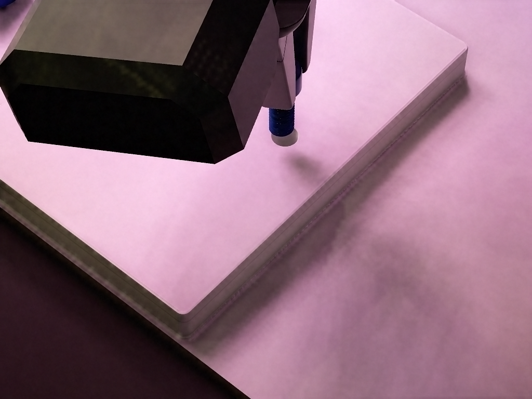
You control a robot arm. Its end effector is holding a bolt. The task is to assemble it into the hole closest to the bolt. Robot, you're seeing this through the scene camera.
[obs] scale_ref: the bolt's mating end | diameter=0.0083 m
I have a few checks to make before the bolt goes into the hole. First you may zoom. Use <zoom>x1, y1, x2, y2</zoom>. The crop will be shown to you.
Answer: <zoom>240, 100, 340, 200</zoom>
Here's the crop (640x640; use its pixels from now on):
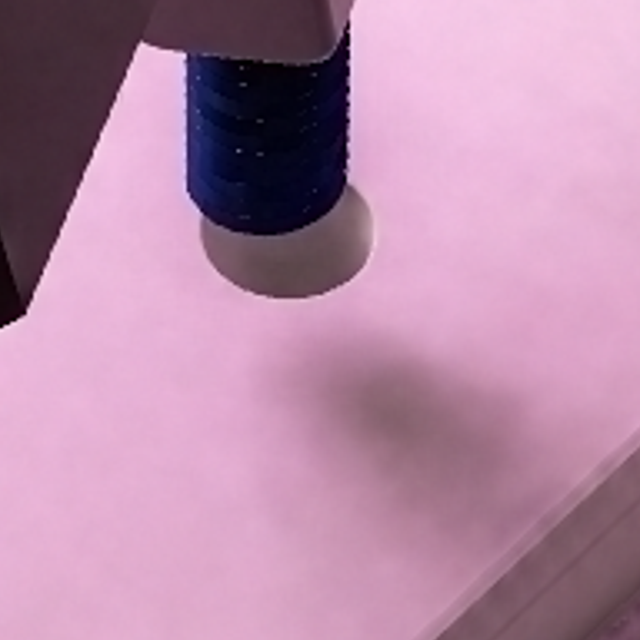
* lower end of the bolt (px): (266, 180)
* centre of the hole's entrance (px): (288, 229)
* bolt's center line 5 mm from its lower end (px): (267, 116)
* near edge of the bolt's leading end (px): (265, 242)
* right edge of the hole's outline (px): (375, 231)
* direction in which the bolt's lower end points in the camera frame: [0.00, 0.61, 0.79]
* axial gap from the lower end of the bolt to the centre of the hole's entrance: 8.5 mm
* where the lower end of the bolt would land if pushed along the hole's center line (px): (265, 284)
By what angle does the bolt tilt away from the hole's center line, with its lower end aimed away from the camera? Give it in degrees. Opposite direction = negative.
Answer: -1
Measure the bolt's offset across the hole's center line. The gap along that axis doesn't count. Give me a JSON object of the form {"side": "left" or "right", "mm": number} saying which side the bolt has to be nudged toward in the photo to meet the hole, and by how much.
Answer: {"side": "right", "mm": 1.2}
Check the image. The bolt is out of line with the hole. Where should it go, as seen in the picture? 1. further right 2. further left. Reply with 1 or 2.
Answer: 1
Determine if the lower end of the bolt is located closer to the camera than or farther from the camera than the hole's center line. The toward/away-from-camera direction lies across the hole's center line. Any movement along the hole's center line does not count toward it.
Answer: closer
